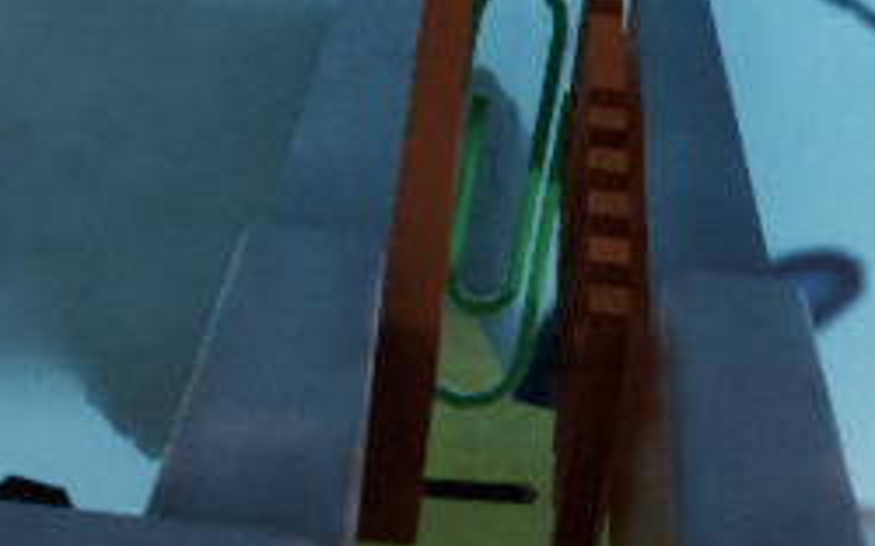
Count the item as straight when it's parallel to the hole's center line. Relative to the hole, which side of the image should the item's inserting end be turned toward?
Right
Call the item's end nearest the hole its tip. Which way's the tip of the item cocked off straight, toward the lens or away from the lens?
Toward
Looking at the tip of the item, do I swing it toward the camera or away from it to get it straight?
Away
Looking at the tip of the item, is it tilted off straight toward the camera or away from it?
Toward
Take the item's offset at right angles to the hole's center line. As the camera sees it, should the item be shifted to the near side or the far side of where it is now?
the near side
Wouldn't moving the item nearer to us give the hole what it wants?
Yes
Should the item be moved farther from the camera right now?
No
